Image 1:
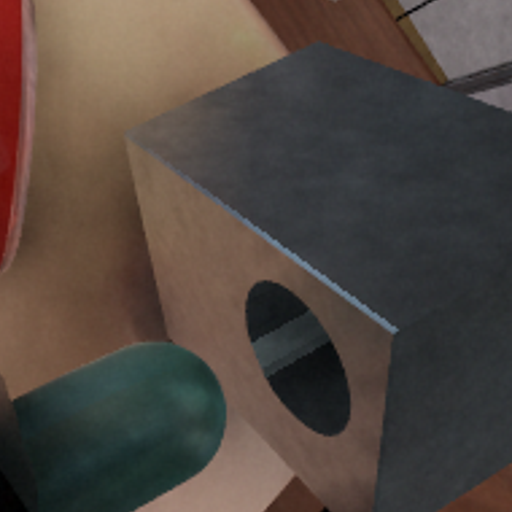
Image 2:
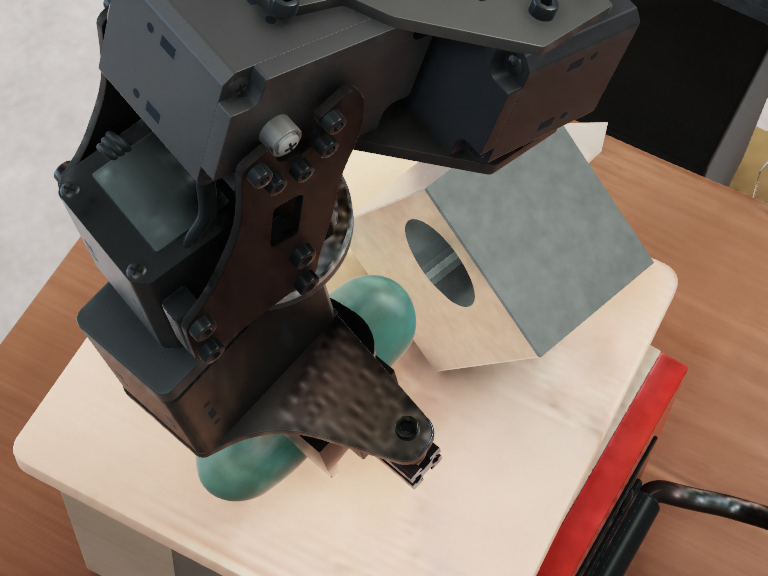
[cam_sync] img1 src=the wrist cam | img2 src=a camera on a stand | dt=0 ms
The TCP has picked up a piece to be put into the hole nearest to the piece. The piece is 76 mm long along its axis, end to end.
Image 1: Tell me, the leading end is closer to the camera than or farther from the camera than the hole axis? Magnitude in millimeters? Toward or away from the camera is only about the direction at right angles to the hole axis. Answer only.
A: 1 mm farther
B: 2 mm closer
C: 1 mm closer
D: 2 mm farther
D
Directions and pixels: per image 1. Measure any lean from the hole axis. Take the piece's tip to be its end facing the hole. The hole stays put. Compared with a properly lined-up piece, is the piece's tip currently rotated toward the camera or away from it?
The tip is rotated 13° toward the camera.
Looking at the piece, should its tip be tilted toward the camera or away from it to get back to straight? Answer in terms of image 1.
away
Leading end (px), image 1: [217, 378]
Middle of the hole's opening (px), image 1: [293, 360]
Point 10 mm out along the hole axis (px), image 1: [240, 390]
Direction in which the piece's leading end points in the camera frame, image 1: [0.88, -0.48, -0.03]
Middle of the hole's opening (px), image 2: [439, 263]
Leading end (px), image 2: [401, 287]
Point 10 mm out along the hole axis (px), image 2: [412, 284]
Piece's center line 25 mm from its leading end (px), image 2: [339, 352]
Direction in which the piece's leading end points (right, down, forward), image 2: [0.68, -0.70, 0.20]
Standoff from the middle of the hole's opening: 12 mm
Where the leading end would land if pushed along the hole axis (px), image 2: [432, 263]
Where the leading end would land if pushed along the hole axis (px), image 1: [278, 344]
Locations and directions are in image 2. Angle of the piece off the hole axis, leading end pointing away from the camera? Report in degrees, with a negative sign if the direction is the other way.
-10
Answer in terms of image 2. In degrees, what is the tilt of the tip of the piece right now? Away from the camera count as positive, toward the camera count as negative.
-10°
